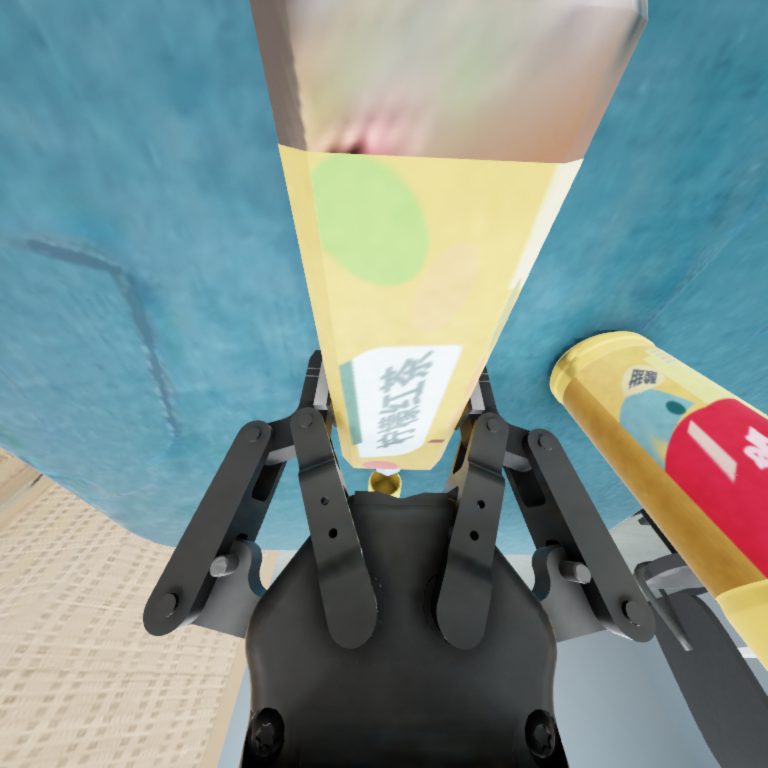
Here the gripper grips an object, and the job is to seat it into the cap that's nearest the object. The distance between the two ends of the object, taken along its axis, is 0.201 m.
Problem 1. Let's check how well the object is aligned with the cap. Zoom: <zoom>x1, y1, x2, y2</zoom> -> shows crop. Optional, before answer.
<zoom>310, 360, 500, 550</zoom>
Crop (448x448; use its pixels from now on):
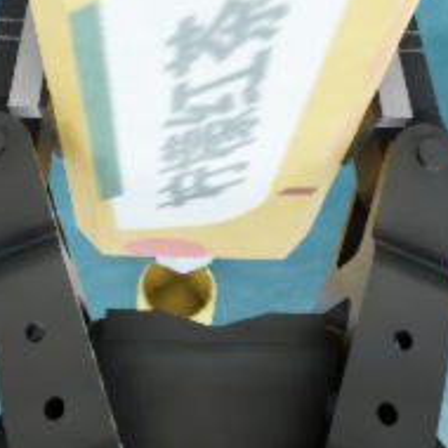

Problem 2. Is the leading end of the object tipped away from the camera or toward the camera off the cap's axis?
away

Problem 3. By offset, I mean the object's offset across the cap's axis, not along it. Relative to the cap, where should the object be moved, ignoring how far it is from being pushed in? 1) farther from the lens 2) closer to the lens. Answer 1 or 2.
1

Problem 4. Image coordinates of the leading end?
(183, 237)

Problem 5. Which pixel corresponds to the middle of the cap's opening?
(177, 285)

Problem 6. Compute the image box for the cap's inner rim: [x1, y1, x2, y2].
[143, 256, 210, 318]

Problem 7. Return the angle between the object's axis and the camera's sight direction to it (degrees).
24

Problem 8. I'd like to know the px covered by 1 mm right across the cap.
2.7

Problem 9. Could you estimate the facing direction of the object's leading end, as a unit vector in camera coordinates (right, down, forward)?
[-0.03, 0.65, 0.76]

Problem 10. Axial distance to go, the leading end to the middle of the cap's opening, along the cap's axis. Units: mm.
35.6 mm

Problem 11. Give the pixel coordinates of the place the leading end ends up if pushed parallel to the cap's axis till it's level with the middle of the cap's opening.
(178, 294)

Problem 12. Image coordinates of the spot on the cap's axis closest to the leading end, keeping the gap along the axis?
(182, 229)

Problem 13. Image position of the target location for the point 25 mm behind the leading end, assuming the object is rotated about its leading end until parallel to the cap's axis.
(188, 189)

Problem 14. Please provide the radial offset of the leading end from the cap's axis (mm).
3.4

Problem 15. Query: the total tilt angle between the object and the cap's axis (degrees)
11
